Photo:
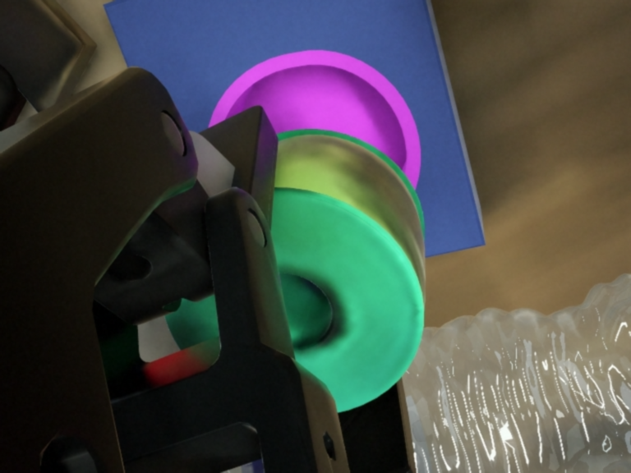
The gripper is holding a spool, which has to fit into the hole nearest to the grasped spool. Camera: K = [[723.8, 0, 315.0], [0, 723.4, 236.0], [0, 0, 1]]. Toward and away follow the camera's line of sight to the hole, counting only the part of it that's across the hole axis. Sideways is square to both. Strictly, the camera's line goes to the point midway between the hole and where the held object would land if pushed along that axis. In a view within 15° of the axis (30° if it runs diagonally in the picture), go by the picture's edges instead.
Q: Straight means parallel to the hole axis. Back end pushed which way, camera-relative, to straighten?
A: Toward the camera.
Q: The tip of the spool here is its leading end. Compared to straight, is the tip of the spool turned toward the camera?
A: Yes
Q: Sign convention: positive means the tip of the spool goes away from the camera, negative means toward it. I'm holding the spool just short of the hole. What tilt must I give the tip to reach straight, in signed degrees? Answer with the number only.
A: 2
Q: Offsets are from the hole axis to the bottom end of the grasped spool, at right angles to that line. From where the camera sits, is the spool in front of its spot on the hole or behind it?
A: behind
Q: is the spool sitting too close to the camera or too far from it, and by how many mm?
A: too far from the camera, 2.2 mm
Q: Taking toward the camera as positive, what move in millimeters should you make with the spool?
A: 2.2 mm
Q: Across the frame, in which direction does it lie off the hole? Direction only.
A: right
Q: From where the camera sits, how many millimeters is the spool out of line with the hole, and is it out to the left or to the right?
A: 8.5 mm, to the right
